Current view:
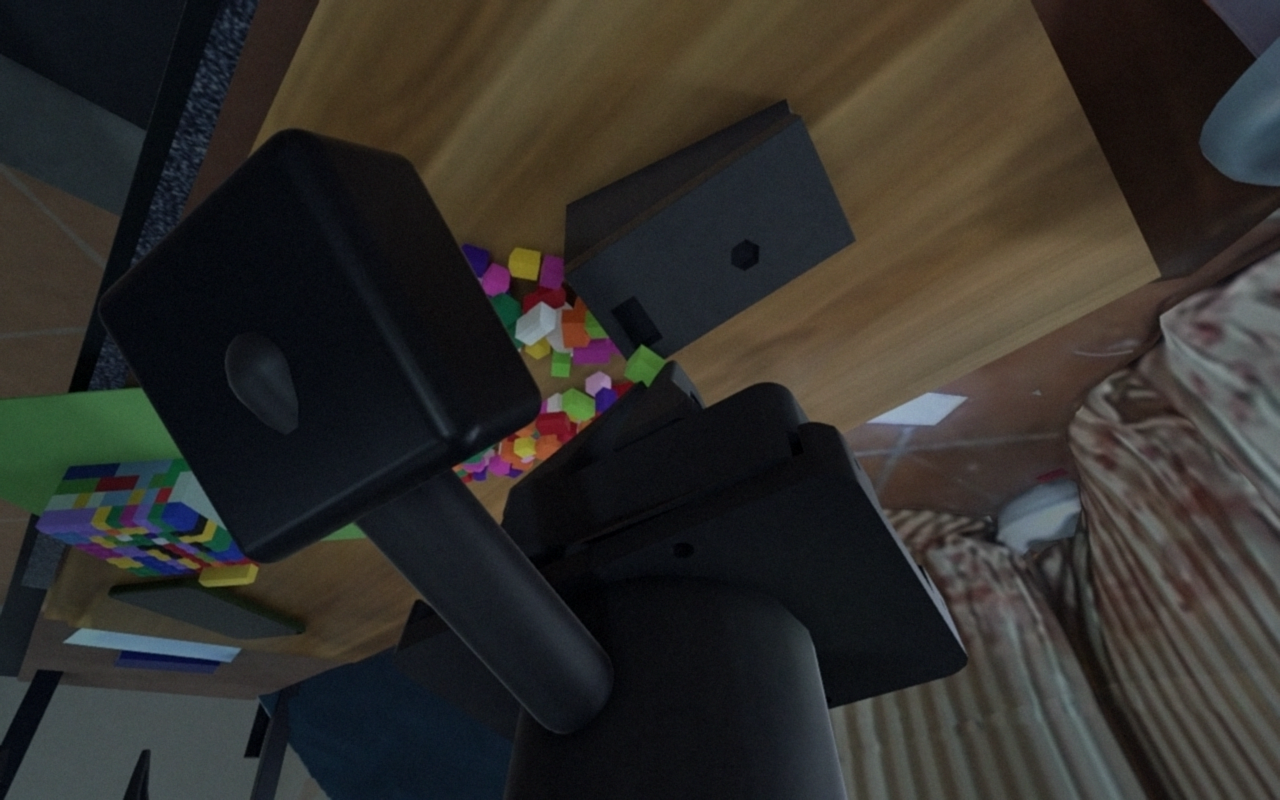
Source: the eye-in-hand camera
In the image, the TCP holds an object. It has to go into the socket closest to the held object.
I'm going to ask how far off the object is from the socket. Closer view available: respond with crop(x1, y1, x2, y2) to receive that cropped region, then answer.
crop(570, 260, 730, 420)
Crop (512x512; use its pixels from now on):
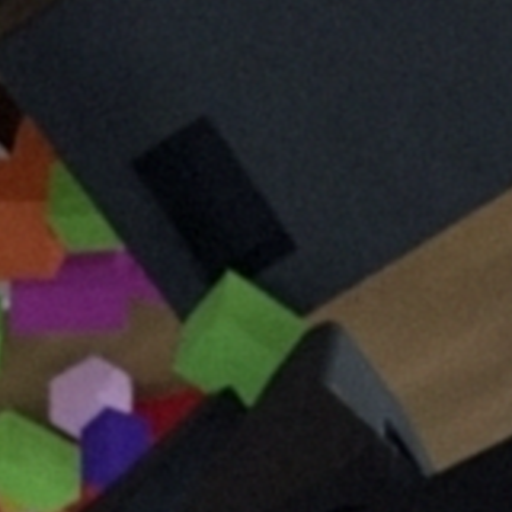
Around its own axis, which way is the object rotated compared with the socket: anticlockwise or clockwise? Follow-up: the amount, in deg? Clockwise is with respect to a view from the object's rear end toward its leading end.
Anticlockwise, 22°
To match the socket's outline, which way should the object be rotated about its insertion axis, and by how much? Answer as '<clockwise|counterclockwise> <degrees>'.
clockwise 22
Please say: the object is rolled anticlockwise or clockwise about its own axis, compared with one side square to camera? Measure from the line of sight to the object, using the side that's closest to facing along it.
Clockwise
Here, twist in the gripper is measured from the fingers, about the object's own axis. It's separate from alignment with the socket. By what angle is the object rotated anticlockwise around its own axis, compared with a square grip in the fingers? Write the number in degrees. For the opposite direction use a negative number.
21
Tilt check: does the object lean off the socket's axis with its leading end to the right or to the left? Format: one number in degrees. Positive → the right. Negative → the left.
13
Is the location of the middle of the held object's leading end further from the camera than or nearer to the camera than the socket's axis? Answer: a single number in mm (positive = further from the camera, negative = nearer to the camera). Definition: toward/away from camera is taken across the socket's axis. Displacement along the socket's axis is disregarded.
10
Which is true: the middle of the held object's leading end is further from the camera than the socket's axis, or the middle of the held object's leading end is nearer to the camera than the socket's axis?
Further
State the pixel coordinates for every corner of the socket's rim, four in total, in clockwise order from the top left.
(119, 168), (205, 112), (298, 248), (215, 301)
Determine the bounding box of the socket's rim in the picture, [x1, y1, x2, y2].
[119, 112, 298, 301]
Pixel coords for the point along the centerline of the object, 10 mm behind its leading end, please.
(260, 389)
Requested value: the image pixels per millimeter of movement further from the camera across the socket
8.6
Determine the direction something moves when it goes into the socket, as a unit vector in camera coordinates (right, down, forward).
[-0.11, -0.49, 0.86]
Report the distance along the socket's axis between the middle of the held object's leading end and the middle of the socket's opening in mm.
14 mm
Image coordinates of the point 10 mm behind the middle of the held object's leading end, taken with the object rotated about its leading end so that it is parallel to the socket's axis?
(282, 384)
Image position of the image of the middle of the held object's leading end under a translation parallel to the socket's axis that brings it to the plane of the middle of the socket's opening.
(253, 285)
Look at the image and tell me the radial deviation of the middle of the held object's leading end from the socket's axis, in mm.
10 mm
